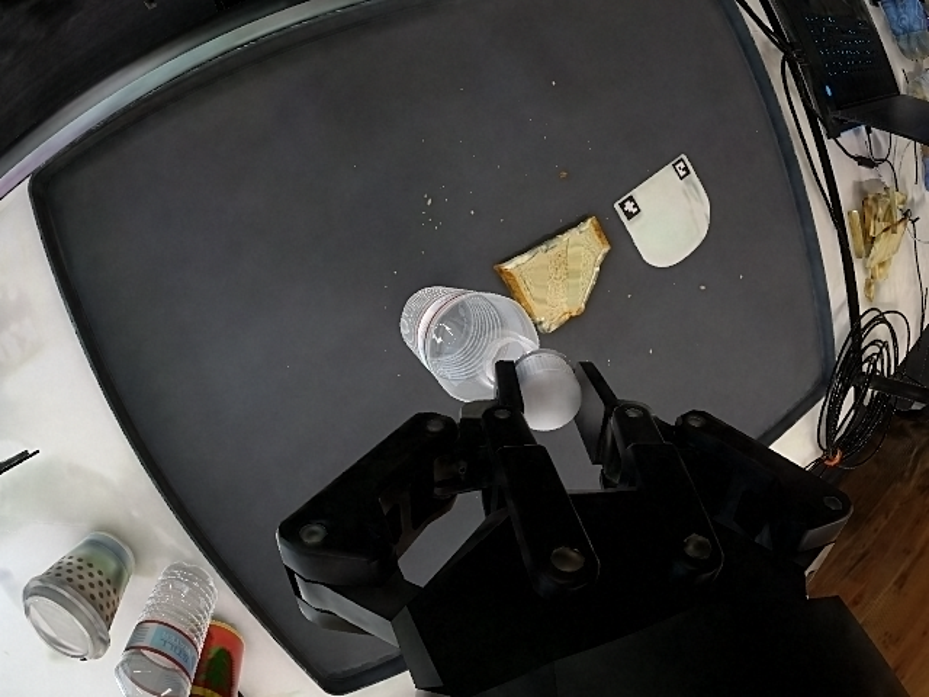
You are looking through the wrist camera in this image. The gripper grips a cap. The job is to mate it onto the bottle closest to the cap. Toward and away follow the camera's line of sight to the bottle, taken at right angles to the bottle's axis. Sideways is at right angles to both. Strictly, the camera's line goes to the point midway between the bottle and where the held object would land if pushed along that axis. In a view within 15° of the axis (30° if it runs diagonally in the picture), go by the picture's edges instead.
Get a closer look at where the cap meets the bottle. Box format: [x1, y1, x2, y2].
[440, 290, 590, 440]
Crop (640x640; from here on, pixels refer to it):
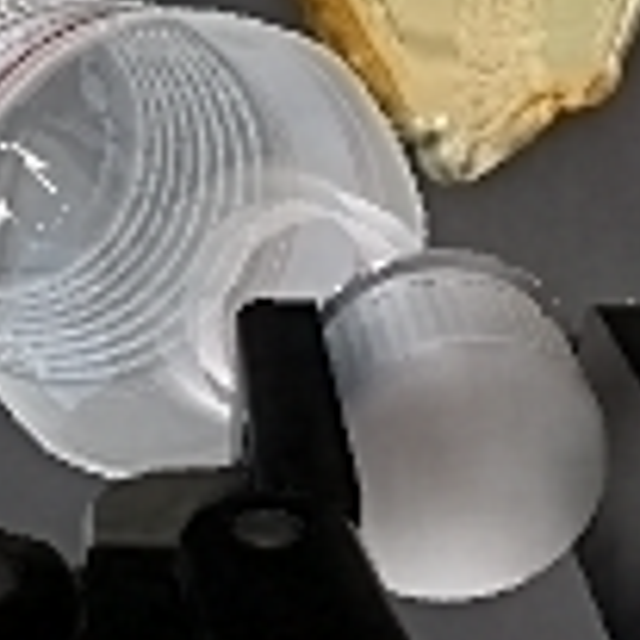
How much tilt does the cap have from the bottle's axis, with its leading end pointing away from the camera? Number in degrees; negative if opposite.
6
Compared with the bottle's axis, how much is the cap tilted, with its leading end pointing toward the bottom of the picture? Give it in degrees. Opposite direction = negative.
-18
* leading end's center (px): (432, 387)
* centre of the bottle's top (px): (321, 323)
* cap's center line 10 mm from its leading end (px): (450, 440)
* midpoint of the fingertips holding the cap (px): (436, 400)
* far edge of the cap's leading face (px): (549, 457)
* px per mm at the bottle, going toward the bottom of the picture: 9.7
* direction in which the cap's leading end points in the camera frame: [0.00, -0.38, 0.92]
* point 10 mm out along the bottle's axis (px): (357, 343)
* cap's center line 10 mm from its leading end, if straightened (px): (479, 413)
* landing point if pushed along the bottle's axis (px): (320, 325)
